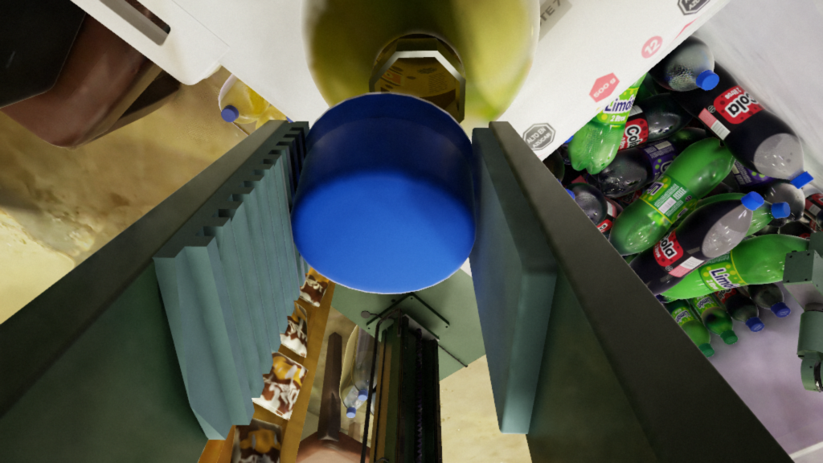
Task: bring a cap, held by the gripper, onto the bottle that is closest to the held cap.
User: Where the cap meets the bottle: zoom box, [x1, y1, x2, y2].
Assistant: [260, 0, 590, 330]
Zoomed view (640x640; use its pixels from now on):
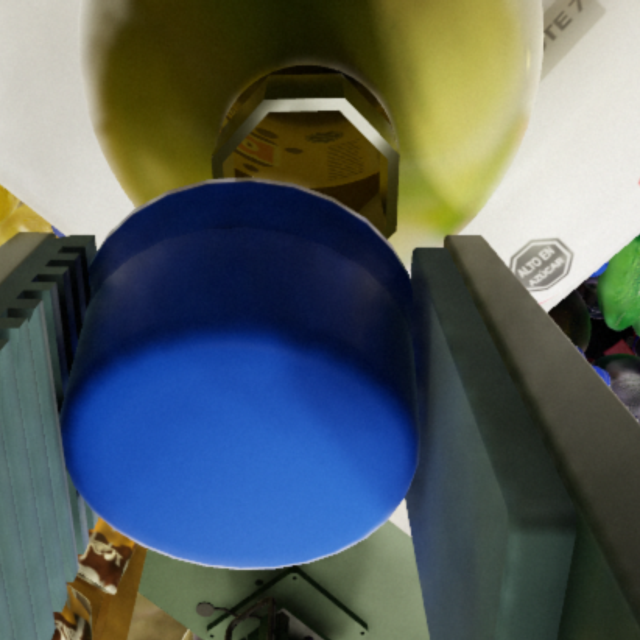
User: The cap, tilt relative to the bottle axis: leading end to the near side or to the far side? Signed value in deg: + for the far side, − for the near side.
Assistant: -13
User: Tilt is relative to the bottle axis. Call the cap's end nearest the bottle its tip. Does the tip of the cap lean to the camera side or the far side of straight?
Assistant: It leans to the camera side, by 13°.
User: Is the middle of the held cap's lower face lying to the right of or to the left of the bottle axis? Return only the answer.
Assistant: left
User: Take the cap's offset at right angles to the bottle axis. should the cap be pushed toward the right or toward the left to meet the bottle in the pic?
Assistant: toward the right
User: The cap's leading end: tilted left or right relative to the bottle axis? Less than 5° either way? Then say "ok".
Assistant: ok
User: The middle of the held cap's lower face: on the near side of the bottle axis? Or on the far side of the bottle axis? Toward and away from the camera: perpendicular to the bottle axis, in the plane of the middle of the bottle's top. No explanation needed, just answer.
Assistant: far side
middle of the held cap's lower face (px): (250, 327)
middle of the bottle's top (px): (304, 195)
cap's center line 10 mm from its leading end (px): (244, 400)
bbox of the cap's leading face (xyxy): [83, 178, 416, 441]
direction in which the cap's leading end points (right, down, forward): [0.02, -0.73, 0.69]
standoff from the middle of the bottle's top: 35.7 mm
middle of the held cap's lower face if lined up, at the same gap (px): (300, 314)
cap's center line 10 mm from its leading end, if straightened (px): (243, 378)
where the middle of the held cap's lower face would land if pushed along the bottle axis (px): (267, 206)
